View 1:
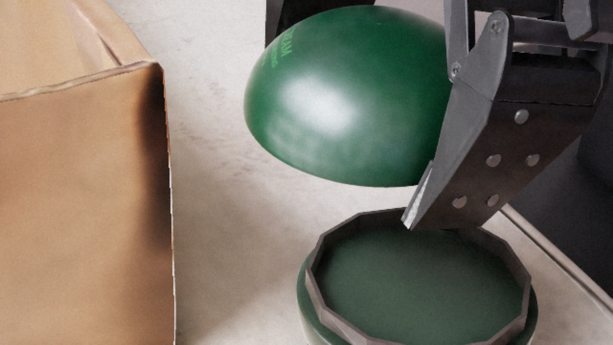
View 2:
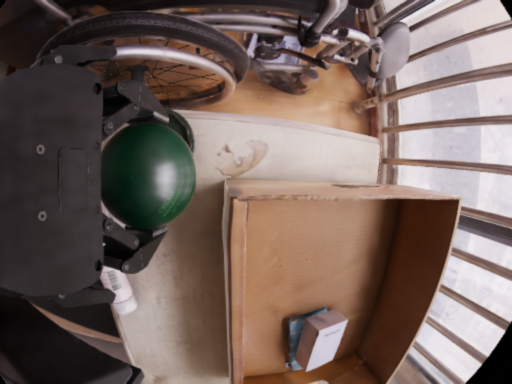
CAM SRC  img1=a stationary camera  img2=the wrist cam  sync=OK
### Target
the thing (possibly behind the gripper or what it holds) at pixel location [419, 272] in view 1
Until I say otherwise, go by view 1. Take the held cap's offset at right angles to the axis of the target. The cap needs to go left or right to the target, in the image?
Right

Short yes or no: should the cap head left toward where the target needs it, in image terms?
No

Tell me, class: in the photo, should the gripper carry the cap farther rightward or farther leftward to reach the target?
It should carry it farther rightward.

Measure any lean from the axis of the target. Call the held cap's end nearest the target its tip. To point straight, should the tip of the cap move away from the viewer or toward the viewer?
toward

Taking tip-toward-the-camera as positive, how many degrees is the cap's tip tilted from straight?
-3 degrees

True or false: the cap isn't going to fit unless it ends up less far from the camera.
True
